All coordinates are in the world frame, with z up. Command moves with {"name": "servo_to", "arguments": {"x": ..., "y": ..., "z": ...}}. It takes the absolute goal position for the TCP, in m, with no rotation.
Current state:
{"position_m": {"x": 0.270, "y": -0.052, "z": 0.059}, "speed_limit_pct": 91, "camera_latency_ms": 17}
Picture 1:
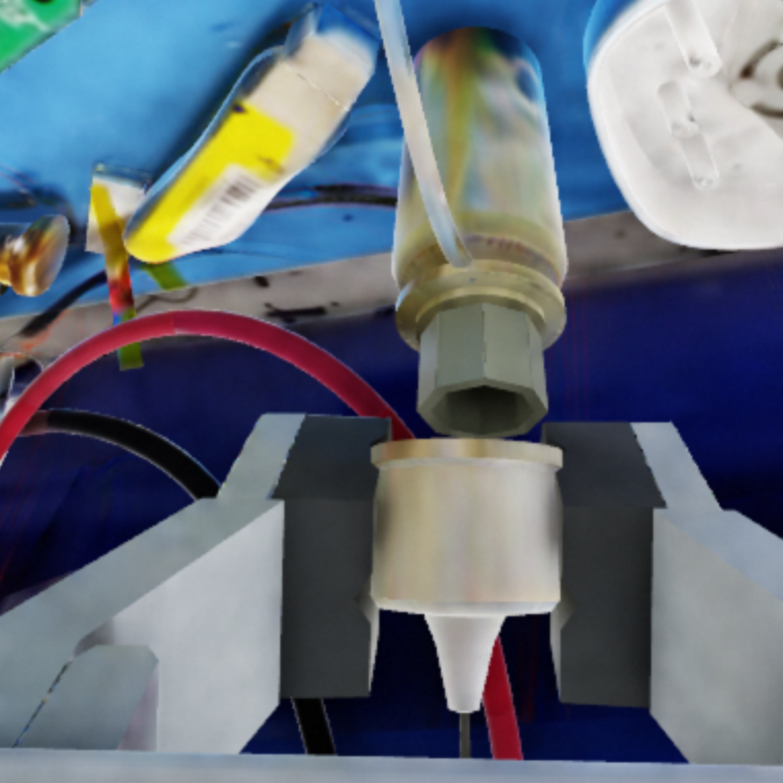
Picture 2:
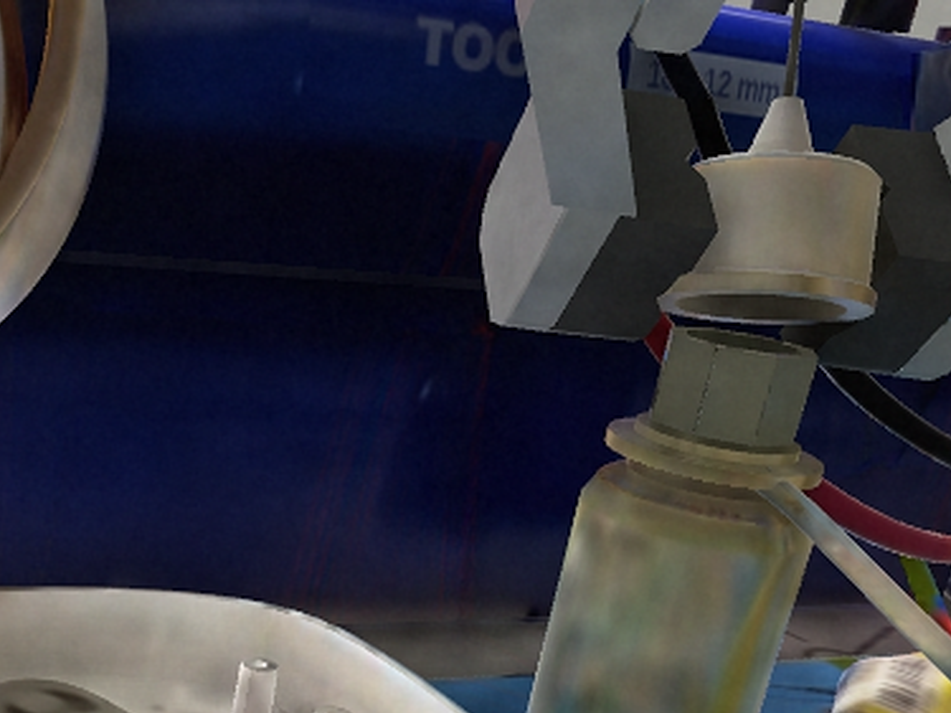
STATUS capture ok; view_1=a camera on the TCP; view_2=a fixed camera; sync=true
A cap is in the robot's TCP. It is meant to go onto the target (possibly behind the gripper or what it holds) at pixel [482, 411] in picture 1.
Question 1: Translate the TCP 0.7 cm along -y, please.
{"name": "servo_to", "arguments": {"x": 0.270, "y": -0.059, "z": 0.059}}

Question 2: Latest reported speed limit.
91%

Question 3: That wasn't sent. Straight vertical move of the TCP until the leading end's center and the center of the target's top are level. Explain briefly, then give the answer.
Now at {"x": 0.270, "y": -0.052, "z": 0.059}
Move by {"x": 0.000, "y": 0.000, "z": -0.003}
x: 0.270 + 0.000 = 0.270
y: -0.052 + 0.000 = -0.052
z: 0.059 - 0.003 = 0.056
Answer: {"name": "servo_to", "arguments": {"x": 0.270, "y": -0.052, "z": 0.056}}
